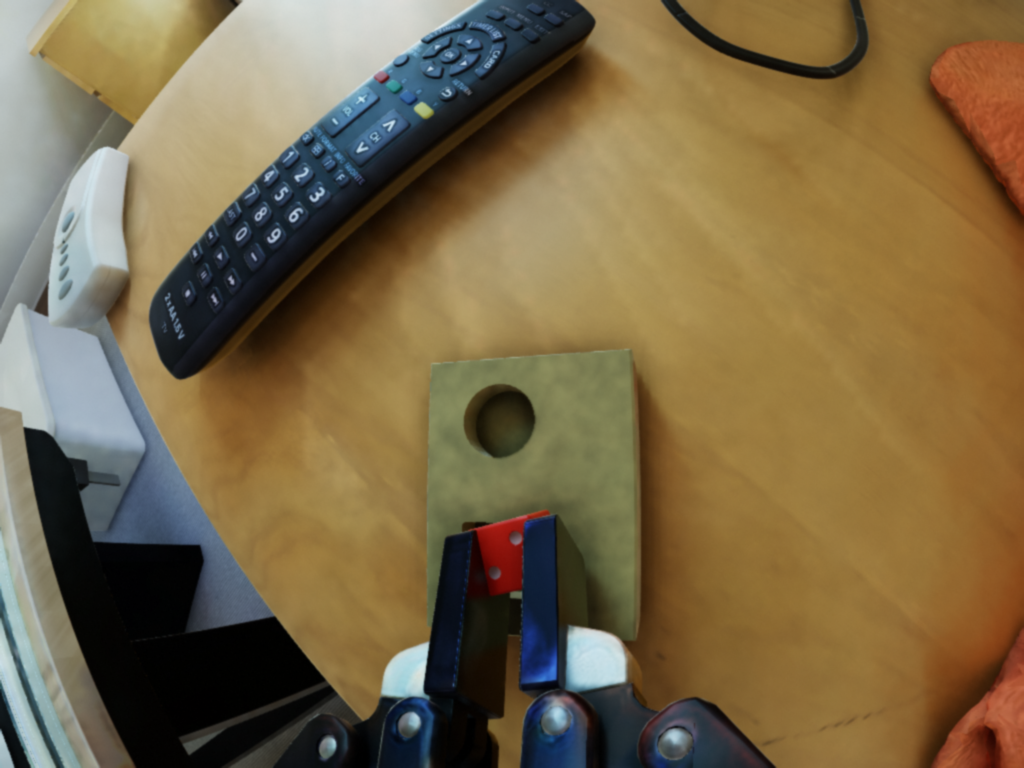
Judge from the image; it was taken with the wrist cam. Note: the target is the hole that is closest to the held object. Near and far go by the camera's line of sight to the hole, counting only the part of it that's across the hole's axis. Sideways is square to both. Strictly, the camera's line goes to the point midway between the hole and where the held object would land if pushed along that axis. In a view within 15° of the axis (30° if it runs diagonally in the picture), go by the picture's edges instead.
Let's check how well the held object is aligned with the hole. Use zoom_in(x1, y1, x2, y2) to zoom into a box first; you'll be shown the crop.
zoom_in(450, 440, 690, 680)
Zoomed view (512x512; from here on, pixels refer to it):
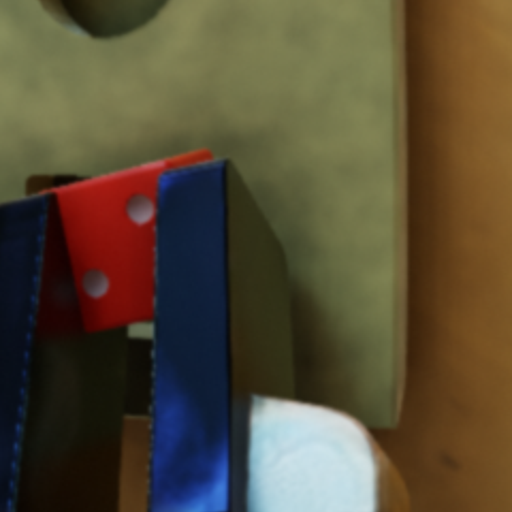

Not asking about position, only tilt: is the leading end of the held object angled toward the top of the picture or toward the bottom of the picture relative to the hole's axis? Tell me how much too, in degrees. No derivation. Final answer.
2° up

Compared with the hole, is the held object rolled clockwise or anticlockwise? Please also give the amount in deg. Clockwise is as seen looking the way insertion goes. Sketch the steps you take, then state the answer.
Across its leading end, its midline runs from (148, 163) to (184, 293)
Matched to the hole, that would run from (165, 161) to (167, 295)
So it's rolled about 15° anticlockwise
So: 15° anticlockwise

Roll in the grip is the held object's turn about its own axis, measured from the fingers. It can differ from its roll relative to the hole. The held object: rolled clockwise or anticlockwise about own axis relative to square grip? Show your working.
Across its leading end, its midline runs from (148, 163) to (184, 293)
Square in the fingers, that would run from (152, 162) to (180, 294)
So it's rolled about 3° anticlockwise
So: anticlockwise

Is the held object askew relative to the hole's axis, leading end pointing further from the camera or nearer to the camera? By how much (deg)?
5° nearer

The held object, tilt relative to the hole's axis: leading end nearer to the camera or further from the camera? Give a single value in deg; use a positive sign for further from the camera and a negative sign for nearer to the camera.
-5

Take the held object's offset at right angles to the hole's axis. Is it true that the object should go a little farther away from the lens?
Yes

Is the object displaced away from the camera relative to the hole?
No

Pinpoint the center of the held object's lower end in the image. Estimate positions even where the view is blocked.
(166, 228)

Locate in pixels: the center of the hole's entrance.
(101, 256)

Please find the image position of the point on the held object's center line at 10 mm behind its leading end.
(136, 242)

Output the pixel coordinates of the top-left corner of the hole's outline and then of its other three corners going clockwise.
(25, 174), (181, 177), (180, 339), (25, 329)

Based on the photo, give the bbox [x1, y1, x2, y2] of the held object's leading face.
[87, 146, 248, 307]

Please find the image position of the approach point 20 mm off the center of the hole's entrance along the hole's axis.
(40, 278)

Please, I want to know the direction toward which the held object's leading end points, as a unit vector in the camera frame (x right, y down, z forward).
[0.34, 0.15, 0.93]

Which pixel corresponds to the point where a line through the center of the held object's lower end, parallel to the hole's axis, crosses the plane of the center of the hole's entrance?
(171, 227)

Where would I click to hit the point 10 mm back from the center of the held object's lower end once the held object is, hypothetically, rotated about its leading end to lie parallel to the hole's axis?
(142, 237)
